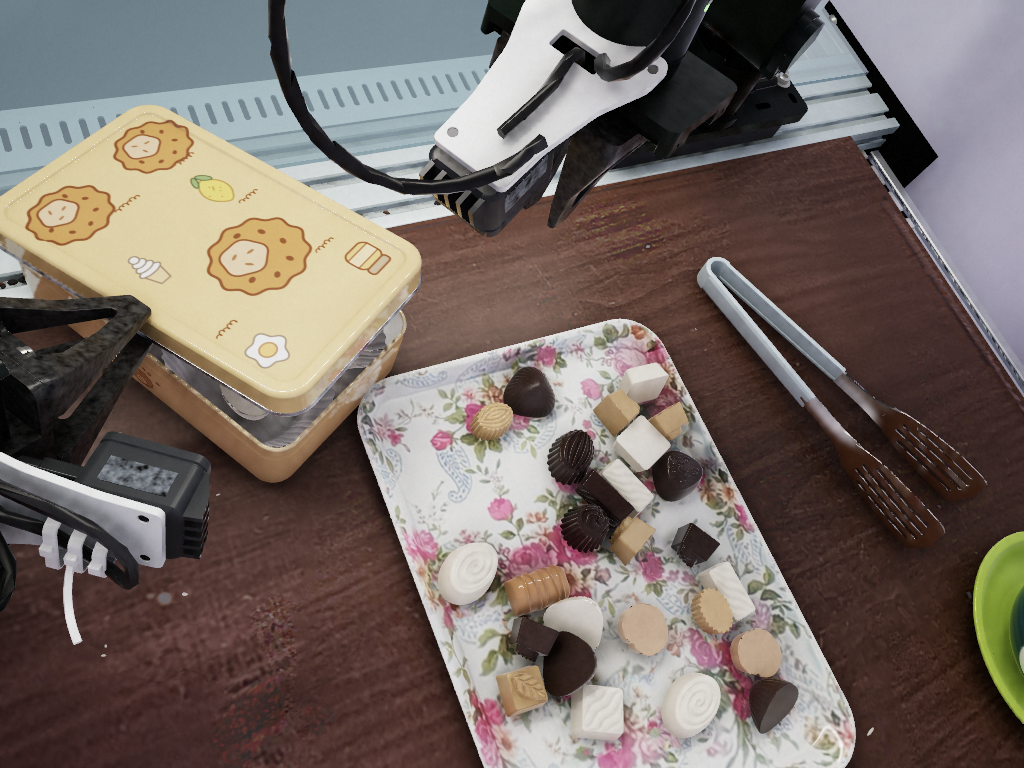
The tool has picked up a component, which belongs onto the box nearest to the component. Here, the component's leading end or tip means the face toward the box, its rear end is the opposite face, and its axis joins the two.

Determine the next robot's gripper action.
Tilt the component's rear end 6° to the right and 9° nearer to the camera, pivoting on its leading end. Twist it 3° clockwise, as seen from its rear end. Move the component 1.0 mm to the right and 1.1 mm nearer to the camera. Then push it straight on.
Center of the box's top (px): (217, 280)
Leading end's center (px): (215, 256)
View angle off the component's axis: 42°
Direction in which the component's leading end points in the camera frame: [-0.16, 0.55, 0.82]
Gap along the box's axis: 21.5 mm
